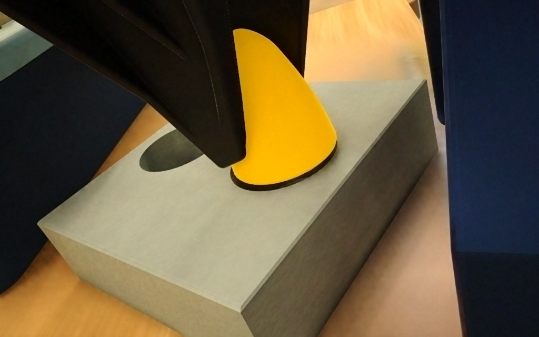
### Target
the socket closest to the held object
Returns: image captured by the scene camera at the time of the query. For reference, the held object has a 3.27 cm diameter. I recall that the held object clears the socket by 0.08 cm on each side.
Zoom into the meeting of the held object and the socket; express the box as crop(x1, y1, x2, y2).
crop(190, 0, 430, 240)
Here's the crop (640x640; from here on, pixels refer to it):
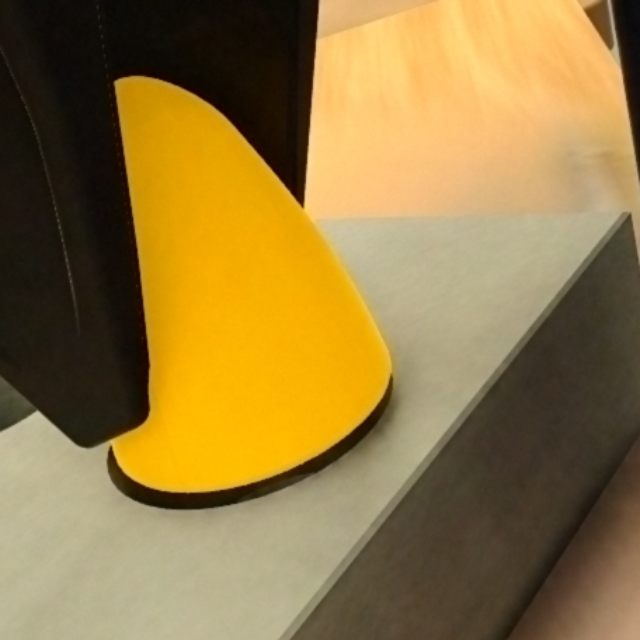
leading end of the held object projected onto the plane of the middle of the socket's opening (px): (256, 418)
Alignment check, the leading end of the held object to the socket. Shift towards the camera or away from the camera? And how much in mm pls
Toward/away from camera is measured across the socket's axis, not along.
away, 1.4 mm
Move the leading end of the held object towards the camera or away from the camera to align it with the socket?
away
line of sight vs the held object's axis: 62°
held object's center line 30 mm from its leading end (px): (155, 162)
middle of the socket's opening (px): (246, 415)
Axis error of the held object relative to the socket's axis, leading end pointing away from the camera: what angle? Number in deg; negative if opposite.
-1
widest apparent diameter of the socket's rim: 301 px
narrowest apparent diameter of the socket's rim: 147 px
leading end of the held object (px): (252, 407)
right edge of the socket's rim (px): (387, 362)
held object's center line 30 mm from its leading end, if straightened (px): (160, 163)
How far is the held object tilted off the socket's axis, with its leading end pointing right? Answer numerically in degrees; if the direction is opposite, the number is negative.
1
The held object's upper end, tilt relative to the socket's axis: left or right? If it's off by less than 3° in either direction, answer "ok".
ok
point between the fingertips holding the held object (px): (204, 345)
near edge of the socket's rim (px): (274, 492)
